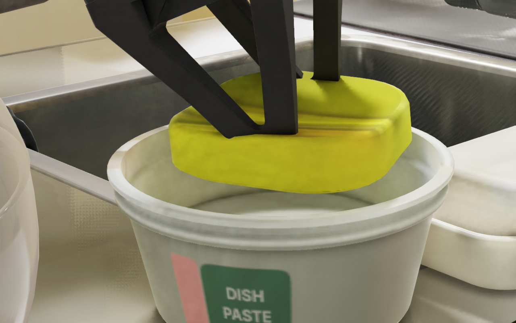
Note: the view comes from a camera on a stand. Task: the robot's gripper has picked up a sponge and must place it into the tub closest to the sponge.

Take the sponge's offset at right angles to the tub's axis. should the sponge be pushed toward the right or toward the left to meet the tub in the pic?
toward the left
